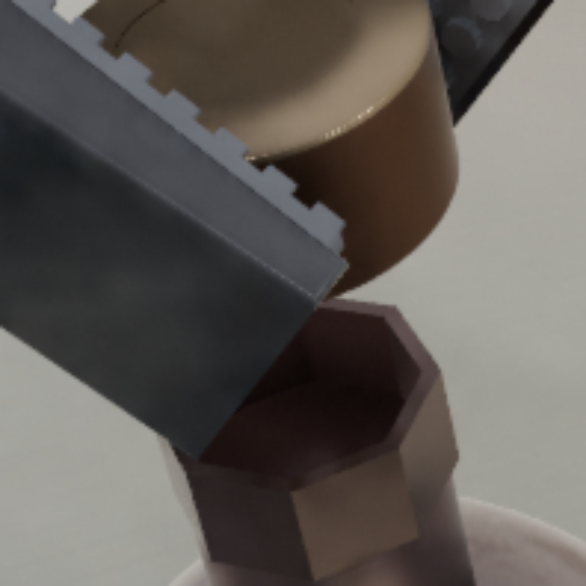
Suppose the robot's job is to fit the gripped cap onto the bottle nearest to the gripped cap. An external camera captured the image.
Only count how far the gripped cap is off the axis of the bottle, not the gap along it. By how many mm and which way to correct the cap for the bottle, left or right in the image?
2.1 mm left
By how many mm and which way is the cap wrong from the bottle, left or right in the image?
2.1 mm right
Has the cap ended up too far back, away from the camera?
No
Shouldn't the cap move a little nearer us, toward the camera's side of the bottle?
No
